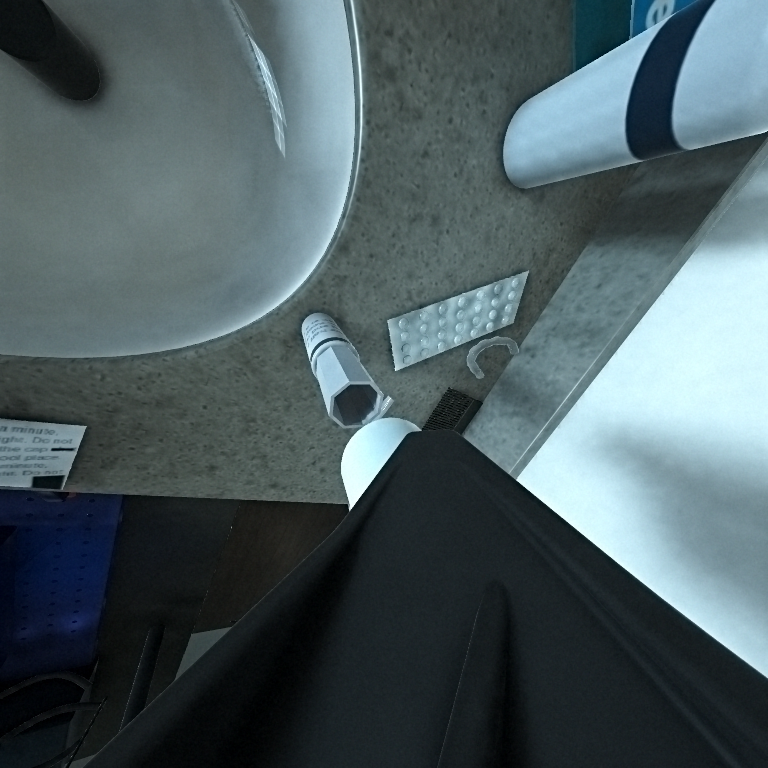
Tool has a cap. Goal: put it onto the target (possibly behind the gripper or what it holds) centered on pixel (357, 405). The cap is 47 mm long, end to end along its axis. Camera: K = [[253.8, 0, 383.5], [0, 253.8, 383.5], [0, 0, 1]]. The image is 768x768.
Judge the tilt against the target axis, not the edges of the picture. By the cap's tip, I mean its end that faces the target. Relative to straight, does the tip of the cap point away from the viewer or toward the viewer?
away
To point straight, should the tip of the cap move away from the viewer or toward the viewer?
toward
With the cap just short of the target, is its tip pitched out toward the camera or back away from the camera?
Back away from the camera
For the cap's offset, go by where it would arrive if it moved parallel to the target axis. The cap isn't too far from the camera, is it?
Yes, it is.
